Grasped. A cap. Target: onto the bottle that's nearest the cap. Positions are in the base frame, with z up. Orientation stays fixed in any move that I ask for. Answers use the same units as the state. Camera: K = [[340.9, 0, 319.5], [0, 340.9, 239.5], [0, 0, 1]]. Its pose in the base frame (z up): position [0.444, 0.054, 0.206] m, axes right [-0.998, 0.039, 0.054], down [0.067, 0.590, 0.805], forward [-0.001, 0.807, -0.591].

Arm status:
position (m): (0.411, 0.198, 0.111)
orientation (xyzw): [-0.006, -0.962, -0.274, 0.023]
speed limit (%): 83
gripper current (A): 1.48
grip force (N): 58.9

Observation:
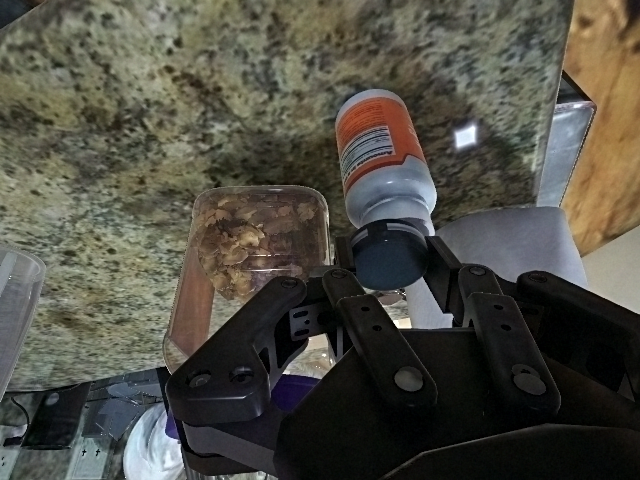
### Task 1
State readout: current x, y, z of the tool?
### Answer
(0.411, 0.198, 0.111)

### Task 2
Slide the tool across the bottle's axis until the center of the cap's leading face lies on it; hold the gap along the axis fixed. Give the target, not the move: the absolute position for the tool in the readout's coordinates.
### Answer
(0.402, 0.201, 0.111)

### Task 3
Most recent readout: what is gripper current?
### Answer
1.48 A
